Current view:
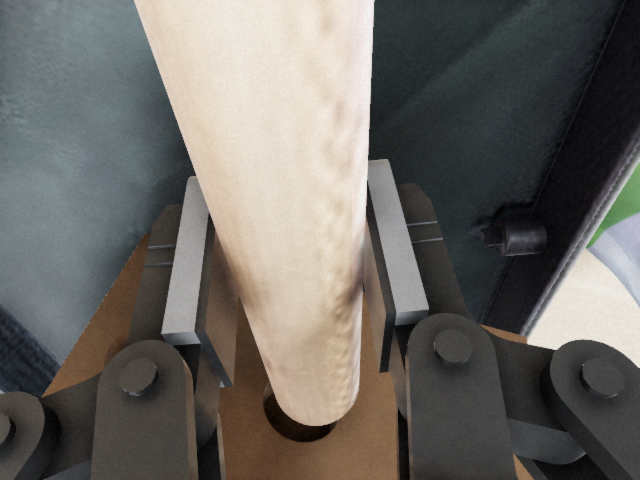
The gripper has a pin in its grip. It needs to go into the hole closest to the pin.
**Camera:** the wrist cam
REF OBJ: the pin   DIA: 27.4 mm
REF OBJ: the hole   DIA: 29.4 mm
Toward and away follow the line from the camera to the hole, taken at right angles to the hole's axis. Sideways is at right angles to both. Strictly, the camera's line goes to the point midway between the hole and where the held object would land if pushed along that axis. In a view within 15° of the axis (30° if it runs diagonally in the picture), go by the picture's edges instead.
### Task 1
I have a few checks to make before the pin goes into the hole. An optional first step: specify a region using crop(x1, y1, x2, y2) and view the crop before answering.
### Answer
crop(140, 110, 510, 480)
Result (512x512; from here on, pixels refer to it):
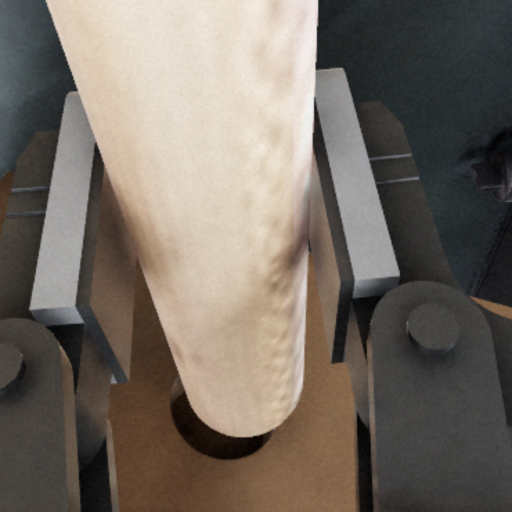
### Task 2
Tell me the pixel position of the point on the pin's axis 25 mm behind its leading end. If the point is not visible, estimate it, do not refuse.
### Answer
x=237, y=332
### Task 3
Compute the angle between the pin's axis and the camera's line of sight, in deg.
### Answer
21
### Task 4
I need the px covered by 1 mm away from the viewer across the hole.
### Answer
3.6
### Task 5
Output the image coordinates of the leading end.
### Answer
x=244, y=378
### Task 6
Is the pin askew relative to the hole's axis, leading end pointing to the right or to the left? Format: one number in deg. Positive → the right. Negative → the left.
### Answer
11
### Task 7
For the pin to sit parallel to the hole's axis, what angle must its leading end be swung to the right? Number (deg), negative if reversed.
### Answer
-11
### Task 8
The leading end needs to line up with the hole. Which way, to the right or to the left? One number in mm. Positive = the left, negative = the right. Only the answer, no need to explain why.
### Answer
2
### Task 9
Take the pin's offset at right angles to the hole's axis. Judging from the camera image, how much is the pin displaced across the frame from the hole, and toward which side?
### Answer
2 mm toward the right
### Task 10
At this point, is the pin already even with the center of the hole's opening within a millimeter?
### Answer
no
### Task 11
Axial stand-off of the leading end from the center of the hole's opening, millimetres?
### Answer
24 mm
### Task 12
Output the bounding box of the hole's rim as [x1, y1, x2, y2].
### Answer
[170, 351, 279, 459]
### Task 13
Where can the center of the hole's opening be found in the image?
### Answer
x=225, y=402
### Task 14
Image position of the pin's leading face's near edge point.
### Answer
x=223, y=435
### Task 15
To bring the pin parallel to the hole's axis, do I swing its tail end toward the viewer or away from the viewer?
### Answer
away
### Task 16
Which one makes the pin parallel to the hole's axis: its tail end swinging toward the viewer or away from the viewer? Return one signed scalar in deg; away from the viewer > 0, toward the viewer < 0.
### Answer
8
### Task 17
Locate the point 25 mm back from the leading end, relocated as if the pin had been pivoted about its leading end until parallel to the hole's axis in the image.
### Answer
x=266, y=326
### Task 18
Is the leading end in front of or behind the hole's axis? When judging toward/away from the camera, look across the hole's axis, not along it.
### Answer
in front
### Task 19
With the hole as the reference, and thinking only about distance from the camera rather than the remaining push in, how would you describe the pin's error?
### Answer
Closer to the camera than the target
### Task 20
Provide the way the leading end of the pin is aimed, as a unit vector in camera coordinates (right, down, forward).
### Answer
[0.05, 0.62, 0.78]
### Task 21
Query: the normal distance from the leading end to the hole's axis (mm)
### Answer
4
